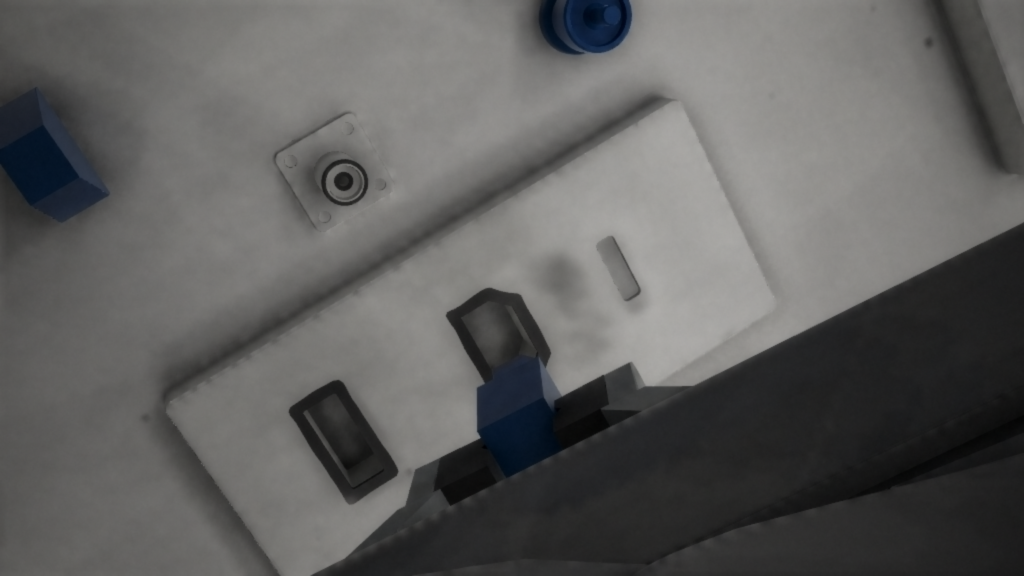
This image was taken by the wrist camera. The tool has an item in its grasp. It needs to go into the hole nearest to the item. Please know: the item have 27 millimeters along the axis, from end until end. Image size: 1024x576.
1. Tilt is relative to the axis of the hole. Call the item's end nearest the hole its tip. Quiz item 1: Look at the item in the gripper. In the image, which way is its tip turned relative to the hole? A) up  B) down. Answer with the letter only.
A
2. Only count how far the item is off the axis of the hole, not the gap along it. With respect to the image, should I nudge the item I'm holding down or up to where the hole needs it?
up
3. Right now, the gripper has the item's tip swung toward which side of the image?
Right
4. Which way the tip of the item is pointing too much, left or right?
It points too much to the right.
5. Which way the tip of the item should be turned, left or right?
It should be turned to the left.
